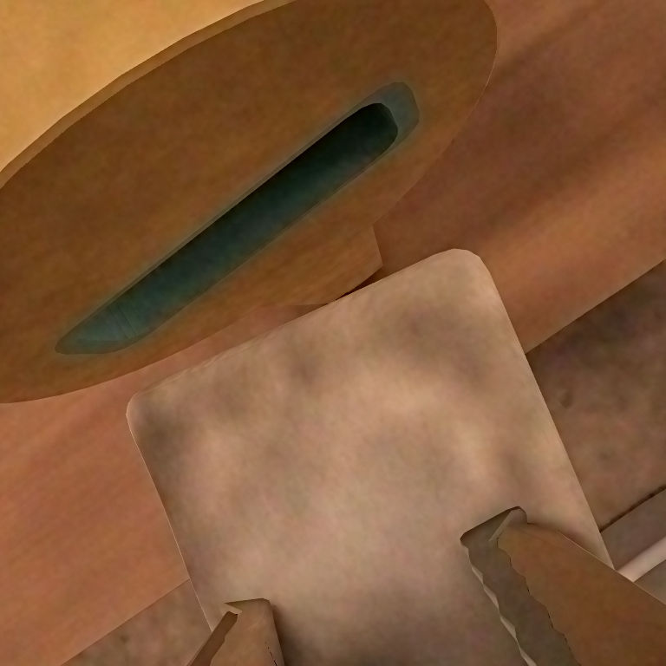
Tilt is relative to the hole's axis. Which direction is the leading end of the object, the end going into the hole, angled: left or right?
right
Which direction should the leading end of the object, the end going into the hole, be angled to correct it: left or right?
left
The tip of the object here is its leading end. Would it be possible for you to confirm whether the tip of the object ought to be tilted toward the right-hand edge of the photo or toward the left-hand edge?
It ought to be tilted toward the left-hand edge.
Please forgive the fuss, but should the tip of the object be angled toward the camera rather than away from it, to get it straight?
No
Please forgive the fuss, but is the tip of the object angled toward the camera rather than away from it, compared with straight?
Yes
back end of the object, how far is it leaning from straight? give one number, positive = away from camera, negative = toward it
+4°
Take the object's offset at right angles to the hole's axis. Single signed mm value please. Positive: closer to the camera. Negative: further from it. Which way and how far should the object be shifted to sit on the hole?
-11
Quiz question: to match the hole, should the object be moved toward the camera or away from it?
Away from it
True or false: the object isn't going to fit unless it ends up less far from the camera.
False
